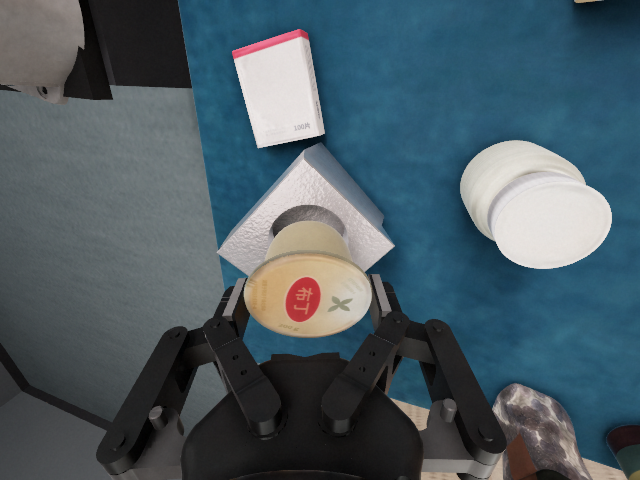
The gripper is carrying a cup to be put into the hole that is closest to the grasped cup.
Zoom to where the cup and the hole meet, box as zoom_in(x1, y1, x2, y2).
zoom_in(210, 170, 380, 340)
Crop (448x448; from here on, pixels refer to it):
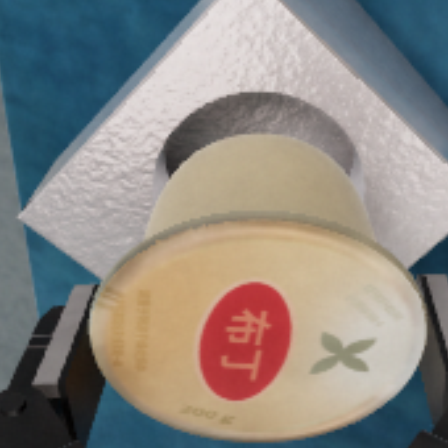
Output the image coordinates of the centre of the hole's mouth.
(259, 193)
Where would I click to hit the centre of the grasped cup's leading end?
(260, 209)
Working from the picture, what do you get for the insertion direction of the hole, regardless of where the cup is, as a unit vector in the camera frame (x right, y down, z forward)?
[-0.03, -0.41, 0.91]
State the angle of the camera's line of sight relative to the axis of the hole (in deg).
25
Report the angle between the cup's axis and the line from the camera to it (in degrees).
40
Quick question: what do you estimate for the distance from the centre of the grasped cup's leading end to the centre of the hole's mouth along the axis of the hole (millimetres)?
10.1
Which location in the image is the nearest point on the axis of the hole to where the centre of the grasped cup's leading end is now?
(259, 208)
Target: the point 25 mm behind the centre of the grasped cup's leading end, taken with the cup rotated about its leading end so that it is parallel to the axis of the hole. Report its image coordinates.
(260, 252)
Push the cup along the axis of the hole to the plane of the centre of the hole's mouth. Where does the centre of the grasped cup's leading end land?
(260, 194)
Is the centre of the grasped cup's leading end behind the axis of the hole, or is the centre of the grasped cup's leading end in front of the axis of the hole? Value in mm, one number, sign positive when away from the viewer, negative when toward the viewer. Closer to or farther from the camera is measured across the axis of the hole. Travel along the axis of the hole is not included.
0.2
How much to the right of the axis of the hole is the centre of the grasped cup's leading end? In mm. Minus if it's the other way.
0.5
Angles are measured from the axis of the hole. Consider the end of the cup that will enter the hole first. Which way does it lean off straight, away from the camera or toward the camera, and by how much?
Toward the camera, 14°
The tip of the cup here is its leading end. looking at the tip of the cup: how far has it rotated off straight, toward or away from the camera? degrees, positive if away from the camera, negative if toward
-14°
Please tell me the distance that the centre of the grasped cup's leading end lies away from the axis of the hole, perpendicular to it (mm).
0.5
